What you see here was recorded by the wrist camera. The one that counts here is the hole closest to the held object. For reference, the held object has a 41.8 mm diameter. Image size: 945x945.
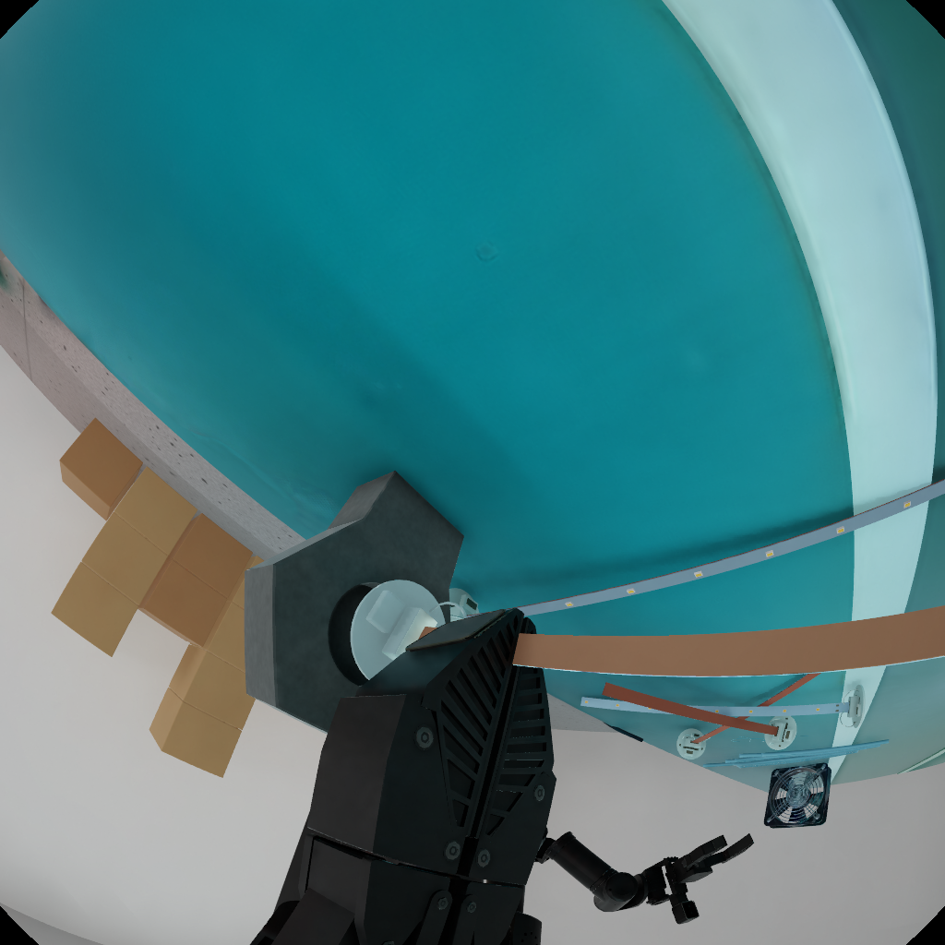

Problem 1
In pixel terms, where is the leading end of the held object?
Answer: (399, 635)
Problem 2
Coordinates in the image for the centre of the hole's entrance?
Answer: (375, 635)
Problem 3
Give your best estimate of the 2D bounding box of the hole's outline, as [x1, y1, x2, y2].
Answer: [328, 582, 415, 688]
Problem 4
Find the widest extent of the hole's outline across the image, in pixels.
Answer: 106
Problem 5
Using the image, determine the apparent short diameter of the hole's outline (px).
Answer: 88
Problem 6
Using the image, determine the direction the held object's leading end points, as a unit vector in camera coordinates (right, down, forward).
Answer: [-0.69, 0.21, 0.69]
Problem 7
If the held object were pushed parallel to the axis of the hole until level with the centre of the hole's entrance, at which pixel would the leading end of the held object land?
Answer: (373, 635)
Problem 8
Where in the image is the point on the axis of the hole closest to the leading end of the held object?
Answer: (401, 636)
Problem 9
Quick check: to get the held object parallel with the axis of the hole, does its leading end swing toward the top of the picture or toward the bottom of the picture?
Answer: down
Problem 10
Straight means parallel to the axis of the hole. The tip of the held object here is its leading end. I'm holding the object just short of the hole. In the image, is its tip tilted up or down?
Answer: Up
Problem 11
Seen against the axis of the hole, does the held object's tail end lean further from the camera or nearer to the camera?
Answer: nearer
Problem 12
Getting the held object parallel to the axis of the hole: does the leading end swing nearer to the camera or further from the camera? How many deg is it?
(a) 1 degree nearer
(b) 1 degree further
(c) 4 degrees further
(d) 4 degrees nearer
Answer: d
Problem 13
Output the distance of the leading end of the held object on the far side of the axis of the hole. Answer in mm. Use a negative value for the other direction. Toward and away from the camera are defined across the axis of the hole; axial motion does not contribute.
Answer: -0.8
